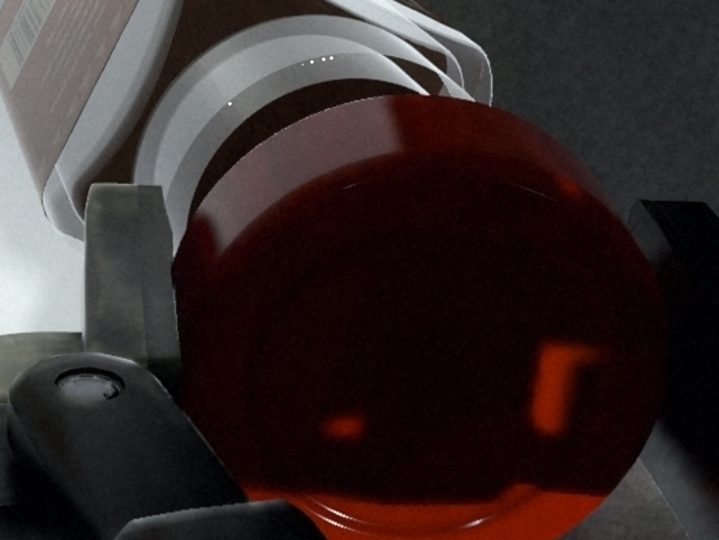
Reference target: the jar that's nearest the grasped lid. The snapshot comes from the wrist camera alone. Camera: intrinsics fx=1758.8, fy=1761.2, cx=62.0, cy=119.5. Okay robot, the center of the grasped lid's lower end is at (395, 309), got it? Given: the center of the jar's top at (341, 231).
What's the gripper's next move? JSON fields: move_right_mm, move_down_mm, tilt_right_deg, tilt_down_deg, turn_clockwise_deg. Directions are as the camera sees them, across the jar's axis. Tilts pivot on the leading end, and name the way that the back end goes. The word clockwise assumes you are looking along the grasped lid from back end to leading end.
{"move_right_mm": -0.7, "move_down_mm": -1.7, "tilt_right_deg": 8, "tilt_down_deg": -4, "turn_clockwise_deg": 0}
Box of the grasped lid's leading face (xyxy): [164, 94, 629, 504]
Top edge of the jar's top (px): (350, 52)
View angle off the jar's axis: 28°
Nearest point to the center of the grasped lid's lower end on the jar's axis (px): (389, 293)
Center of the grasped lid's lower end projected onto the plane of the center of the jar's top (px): (346, 246)
